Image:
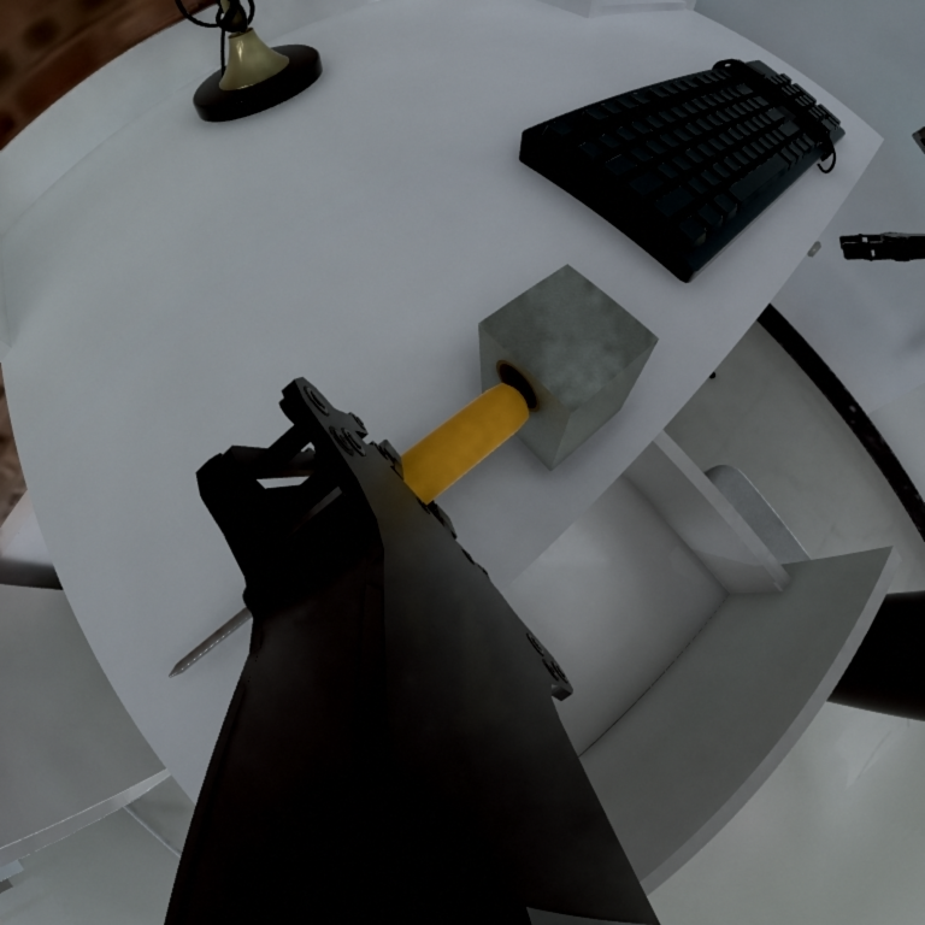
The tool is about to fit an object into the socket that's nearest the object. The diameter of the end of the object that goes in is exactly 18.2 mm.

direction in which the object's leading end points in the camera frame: [0.77, -0.61, 0.16]
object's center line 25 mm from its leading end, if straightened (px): (464, 440)
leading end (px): (518, 398)
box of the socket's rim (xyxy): [499, 363, 536, 408]
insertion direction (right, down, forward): [0.77, -0.62, 0.17]
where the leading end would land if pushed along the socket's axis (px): (523, 394)
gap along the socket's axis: 2.5 mm
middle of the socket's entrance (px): (517, 386)

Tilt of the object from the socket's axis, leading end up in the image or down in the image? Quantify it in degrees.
down, 0.3 deg

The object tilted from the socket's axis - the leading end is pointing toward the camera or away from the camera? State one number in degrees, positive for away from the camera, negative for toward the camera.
-0.8
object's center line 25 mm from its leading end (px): (464, 440)
